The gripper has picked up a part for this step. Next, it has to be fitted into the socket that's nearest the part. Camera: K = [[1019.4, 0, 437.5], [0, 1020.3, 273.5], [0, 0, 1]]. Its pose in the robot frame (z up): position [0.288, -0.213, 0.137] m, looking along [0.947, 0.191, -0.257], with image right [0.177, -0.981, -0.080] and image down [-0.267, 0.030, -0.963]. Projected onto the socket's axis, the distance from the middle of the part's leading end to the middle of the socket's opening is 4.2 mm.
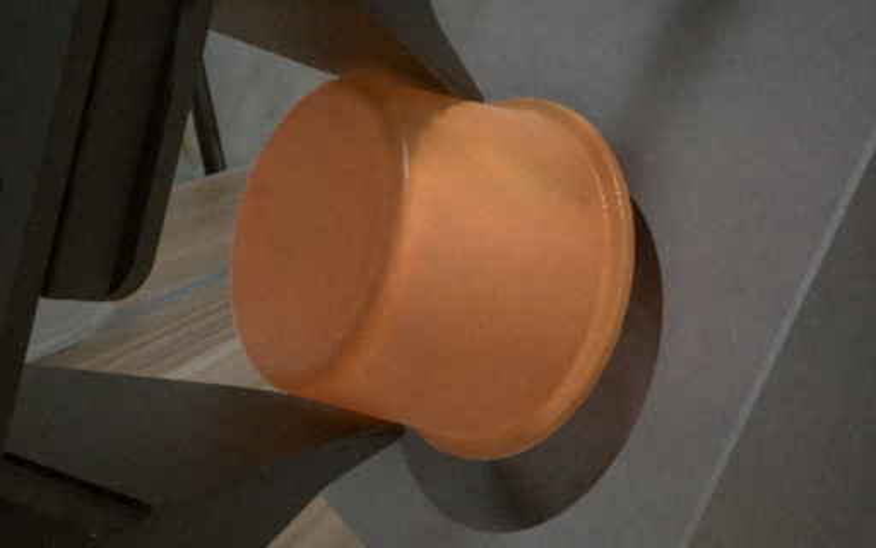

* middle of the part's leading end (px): (493, 276)
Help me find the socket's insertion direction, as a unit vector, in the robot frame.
[0.63, -0.63, -0.46]
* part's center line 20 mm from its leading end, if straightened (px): (402, 244)
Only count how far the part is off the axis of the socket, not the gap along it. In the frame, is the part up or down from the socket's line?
It's up from the line in the frame.
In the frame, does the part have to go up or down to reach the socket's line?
It has to go down in the frame.
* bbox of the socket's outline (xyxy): [393, 157, 663, 533]
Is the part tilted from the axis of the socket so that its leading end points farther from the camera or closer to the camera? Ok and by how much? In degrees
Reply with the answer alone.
2° farther
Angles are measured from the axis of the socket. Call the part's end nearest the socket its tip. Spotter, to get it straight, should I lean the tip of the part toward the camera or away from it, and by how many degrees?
Toward the camera, 2°
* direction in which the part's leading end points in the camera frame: [0.76, 0.18, 0.62]
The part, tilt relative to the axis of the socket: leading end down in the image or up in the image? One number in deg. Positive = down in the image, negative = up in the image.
-4
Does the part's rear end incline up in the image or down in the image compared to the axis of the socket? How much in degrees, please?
4° down
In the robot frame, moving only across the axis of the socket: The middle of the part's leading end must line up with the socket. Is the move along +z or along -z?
-z
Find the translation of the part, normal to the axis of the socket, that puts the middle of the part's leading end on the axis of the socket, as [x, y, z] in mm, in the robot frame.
[-6.0, 0.0, -8.2]
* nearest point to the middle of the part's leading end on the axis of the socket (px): (491, 332)
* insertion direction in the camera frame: [0.76, 0.26, 0.59]
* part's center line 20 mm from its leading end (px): (402, 254)
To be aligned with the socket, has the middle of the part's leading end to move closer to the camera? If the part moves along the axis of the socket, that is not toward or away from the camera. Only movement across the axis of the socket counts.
yes
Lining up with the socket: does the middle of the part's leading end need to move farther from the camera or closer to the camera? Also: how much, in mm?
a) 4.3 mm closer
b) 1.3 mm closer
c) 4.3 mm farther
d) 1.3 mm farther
a
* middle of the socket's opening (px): (509, 338)
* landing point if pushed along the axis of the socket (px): (510, 282)
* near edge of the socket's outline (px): (649, 389)
